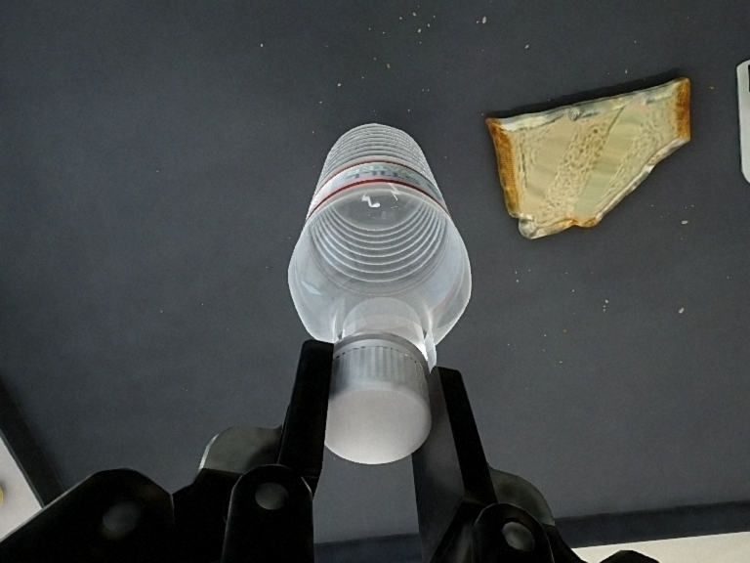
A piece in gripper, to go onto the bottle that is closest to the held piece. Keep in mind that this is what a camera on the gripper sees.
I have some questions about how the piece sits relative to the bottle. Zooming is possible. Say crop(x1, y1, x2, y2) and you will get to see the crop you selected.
crop(270, 270, 480, 480)
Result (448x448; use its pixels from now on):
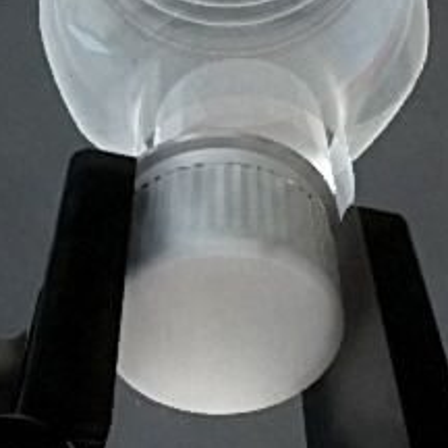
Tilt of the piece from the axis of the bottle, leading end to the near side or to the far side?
near side
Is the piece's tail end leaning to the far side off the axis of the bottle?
yes
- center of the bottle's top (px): (242, 193)
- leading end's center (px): (219, 225)
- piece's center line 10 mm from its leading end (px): (220, 288)
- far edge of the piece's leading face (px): (222, 312)
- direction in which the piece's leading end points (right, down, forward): [-0.01, -0.51, 0.86]
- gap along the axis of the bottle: 6.1 mm
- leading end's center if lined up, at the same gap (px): (243, 224)
